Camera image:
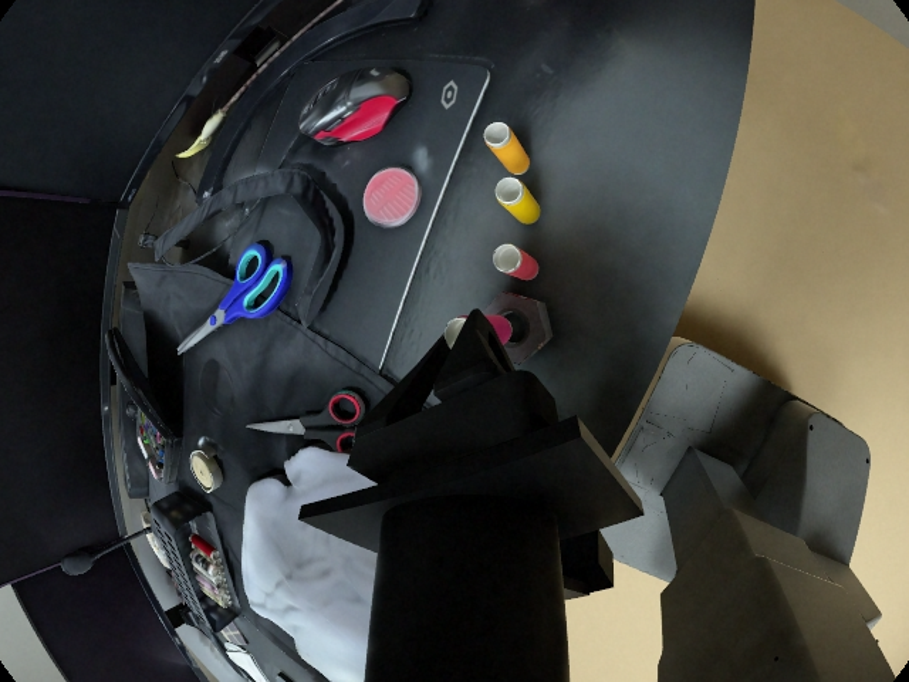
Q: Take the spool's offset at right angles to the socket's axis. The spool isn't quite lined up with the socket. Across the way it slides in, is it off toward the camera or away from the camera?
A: away

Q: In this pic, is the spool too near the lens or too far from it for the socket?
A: Too far
